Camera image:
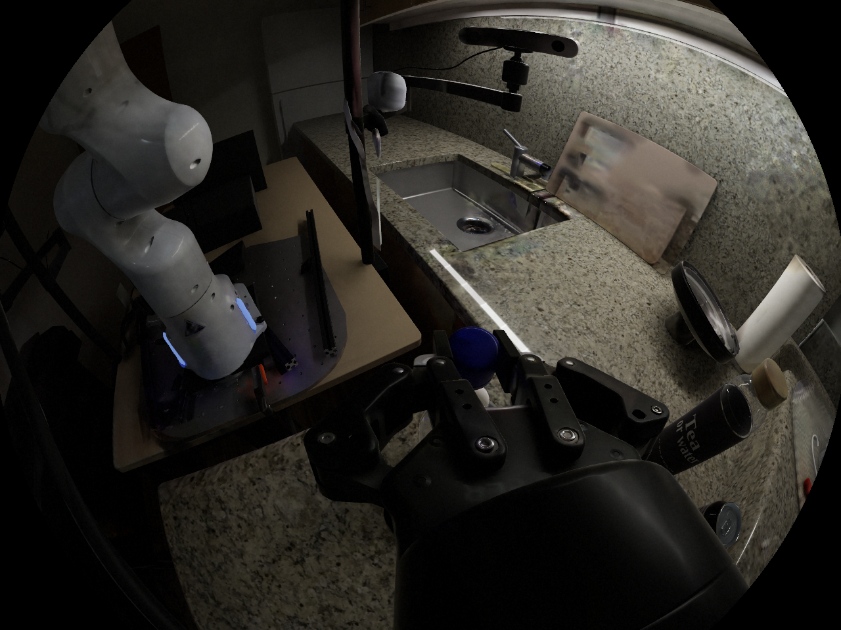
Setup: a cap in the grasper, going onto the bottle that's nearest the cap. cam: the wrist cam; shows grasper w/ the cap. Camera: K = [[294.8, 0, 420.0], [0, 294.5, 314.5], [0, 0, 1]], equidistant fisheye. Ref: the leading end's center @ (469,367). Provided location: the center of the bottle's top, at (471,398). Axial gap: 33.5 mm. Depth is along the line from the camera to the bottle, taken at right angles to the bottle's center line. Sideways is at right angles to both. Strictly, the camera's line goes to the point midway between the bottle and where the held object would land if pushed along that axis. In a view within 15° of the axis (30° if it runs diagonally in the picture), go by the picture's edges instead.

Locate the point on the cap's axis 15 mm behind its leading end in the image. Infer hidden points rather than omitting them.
(472,354)
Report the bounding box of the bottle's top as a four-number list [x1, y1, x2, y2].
[453, 382, 489, 415]
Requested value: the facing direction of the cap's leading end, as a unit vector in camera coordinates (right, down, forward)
[0.01, 0.64, 0.77]
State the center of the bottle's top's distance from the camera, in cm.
20.6 cm
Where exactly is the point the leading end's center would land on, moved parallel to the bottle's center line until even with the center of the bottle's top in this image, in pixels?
(461,392)
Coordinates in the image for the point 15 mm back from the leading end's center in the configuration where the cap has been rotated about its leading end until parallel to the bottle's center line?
(473,354)
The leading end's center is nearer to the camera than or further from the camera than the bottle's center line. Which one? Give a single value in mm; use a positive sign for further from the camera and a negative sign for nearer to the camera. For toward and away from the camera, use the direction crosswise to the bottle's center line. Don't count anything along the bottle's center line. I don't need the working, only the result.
2
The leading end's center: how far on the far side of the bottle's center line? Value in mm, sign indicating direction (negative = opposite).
2
